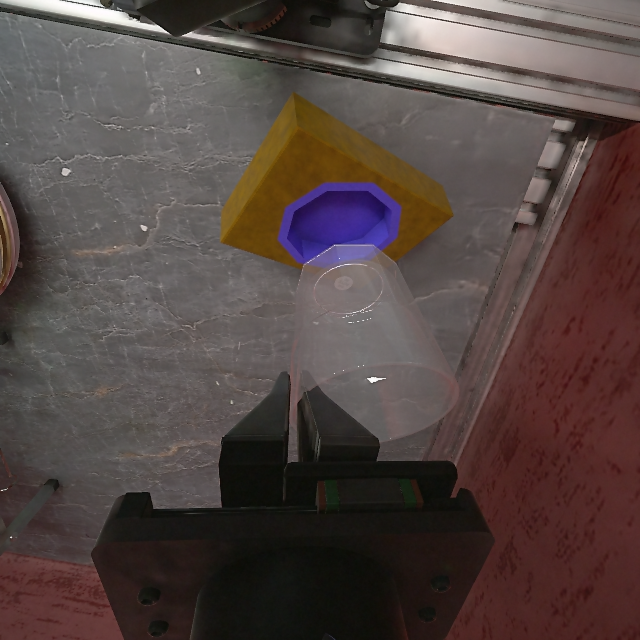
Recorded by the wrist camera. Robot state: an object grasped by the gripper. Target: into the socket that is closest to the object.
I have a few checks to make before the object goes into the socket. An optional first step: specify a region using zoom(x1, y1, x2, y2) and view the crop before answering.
zoom(140, 70, 500, 430)
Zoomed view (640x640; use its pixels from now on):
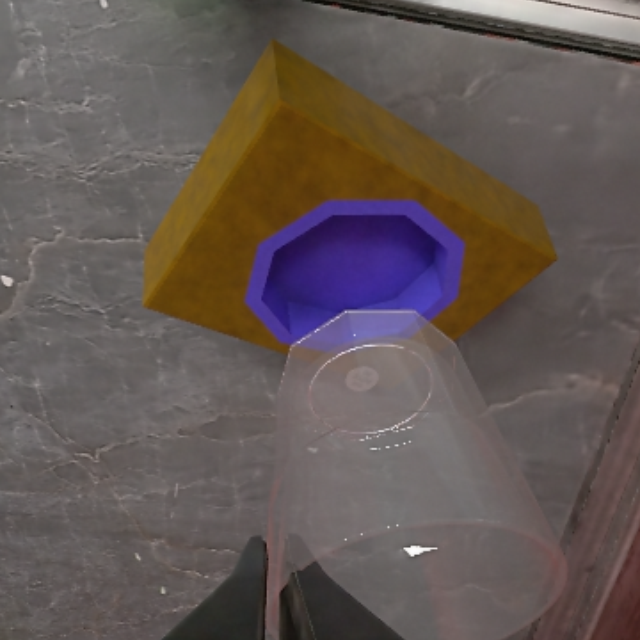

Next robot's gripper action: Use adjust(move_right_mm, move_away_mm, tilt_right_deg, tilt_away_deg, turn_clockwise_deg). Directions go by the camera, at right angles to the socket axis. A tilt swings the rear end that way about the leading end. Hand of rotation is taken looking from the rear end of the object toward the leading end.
adjust(1.2, -4.2, -1, 11, 0)

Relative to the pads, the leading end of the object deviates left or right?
Left
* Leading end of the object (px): (368, 377)
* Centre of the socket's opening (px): (355, 286)
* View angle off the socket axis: 48°
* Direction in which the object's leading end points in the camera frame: [-0.10, -0.76, 0.65]

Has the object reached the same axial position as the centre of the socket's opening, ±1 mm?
No
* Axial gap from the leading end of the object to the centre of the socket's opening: 39.4 mm
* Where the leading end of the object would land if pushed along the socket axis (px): (353, 294)
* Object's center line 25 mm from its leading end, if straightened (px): (378, 437)
